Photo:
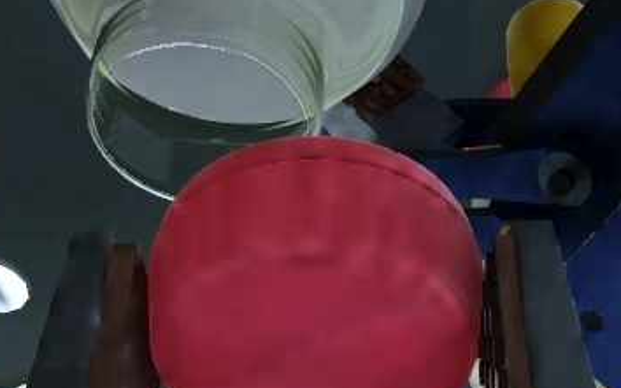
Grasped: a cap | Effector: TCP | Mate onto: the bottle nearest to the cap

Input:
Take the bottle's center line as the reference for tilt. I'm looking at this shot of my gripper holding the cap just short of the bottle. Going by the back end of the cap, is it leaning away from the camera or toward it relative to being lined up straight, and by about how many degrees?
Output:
Toward the camera, 3°

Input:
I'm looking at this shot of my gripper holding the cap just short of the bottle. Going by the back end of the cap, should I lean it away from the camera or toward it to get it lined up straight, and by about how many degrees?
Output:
Away from the camera, 3°

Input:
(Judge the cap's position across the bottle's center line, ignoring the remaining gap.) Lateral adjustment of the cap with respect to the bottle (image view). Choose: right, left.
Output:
Left

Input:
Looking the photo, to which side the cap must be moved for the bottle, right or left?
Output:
Left

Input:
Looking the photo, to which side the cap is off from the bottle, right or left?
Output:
Right

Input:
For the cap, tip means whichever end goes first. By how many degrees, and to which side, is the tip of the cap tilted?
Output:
3° to the left
